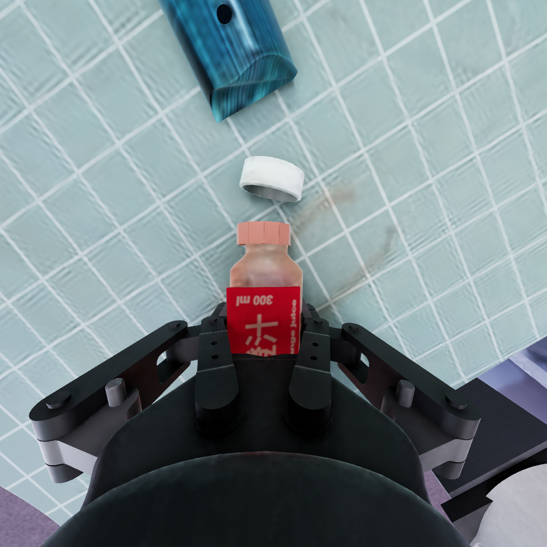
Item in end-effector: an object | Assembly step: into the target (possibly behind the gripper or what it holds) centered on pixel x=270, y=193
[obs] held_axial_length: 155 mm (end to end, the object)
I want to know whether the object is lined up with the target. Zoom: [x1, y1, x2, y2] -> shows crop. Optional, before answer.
[150, 160, 400, 410]
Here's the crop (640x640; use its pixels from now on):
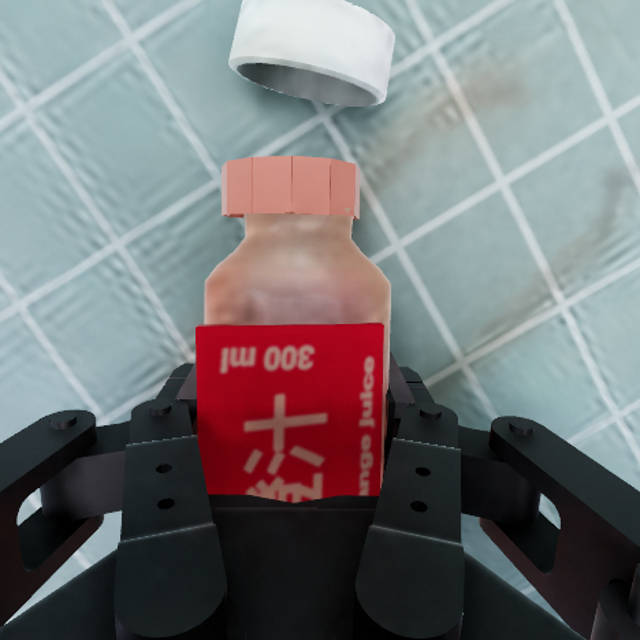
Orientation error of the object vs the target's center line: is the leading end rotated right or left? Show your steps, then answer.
Leading end at (291, 167)
50 mm back along its center line: (289, 354)
If it were straight, that would be at (257, 346)
The difference has a component of 32.0 px right
At about 3.61 px/mm, that's 32.0 / 3.61 = 8.9 mm
Its tail end leans asin(8.9 / 50) = 10° that way, so its leading end points left
So: left
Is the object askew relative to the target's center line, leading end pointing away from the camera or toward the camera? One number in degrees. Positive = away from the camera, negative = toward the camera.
6
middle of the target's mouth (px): (307, 86)
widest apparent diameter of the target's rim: 141 px
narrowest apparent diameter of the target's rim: 29 px
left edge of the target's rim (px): (236, 70)
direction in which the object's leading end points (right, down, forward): [0.02, -1.00, -0.09]
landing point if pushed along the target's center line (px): (307, 82)
